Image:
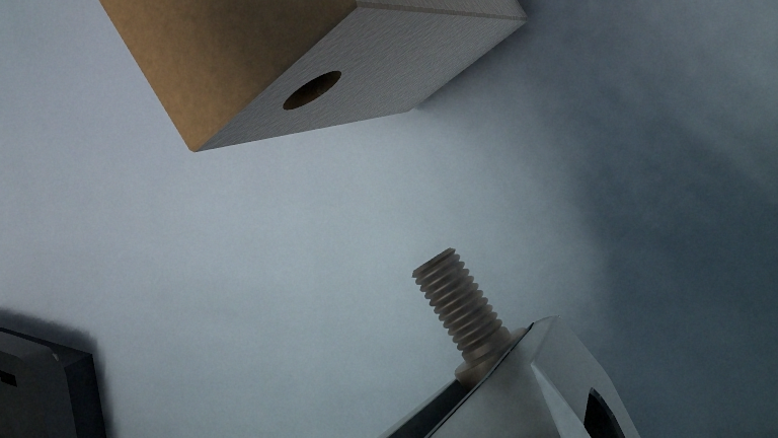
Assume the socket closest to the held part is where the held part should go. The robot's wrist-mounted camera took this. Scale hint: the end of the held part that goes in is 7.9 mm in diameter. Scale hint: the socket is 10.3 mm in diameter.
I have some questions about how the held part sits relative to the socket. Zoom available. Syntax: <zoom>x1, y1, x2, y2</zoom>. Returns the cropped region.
<zoom>250, 18, 670, 438</zoom>
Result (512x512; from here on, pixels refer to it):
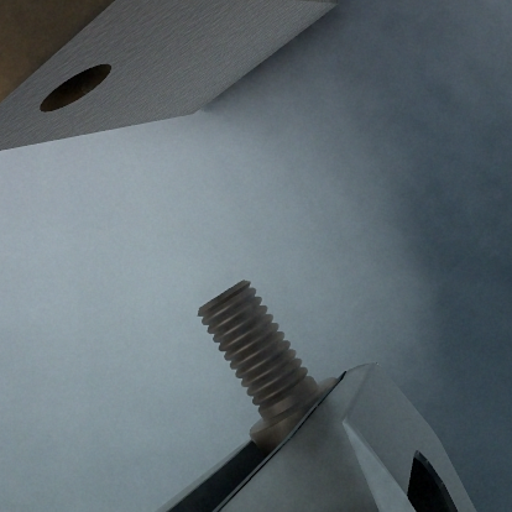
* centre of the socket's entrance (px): x=75, y=88
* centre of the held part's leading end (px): x=221, y=294
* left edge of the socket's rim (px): x=40, y=110
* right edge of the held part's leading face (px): x=248, y=276
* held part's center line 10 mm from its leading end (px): x=264, y=362
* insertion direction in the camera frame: [-0.53, -0.85, 0.07]
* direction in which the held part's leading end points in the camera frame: [-0.54, -0.84, 0.09]
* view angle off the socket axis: 75 degrees
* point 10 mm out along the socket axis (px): x=118, y=155
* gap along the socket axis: 31 mm
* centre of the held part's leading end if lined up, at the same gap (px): x=208, y=301
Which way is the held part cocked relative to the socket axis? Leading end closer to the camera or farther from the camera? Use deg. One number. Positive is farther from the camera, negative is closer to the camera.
1
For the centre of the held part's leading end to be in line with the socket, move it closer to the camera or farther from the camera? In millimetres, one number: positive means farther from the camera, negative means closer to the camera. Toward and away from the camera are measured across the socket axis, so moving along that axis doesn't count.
-2
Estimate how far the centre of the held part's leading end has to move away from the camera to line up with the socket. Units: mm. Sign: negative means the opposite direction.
-2
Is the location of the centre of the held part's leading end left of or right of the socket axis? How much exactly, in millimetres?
2 mm right
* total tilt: 1 degree
